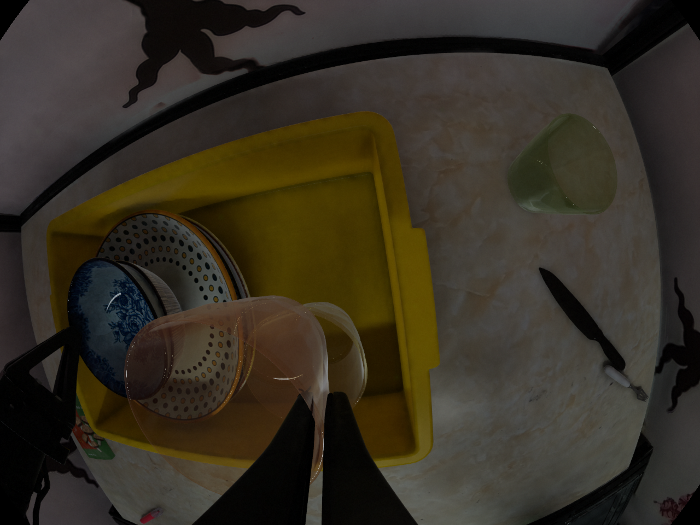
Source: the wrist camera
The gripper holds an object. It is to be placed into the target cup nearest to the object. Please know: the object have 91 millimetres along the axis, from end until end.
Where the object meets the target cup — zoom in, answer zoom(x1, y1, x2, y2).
zoom(120, 205, 440, 525)
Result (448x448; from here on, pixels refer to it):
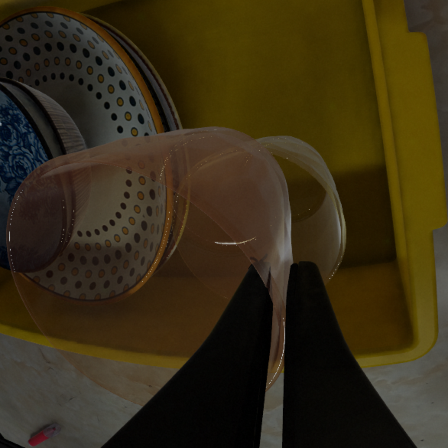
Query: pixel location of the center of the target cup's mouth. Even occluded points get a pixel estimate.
[254, 234]
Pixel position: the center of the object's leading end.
[221, 193]
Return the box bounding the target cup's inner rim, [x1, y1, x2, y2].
[175, 153, 341, 305]
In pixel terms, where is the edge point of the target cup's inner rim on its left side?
[174, 227]
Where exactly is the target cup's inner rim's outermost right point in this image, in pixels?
[341, 237]
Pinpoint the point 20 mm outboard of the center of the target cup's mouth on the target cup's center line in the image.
[244, 253]
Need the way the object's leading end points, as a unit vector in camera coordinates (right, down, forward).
[0.05, -0.08, 1.00]
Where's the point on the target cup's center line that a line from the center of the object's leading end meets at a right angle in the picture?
[253, 236]
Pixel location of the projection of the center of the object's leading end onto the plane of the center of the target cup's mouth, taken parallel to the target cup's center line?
[222, 191]
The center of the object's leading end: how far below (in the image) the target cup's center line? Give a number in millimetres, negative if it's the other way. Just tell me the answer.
-20.4
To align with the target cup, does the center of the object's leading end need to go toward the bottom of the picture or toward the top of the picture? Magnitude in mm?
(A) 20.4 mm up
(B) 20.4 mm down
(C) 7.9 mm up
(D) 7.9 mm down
B
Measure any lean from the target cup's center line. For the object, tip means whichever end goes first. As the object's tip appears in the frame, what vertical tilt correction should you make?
Tip tilted down
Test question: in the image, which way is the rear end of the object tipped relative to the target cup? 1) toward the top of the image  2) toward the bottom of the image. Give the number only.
2
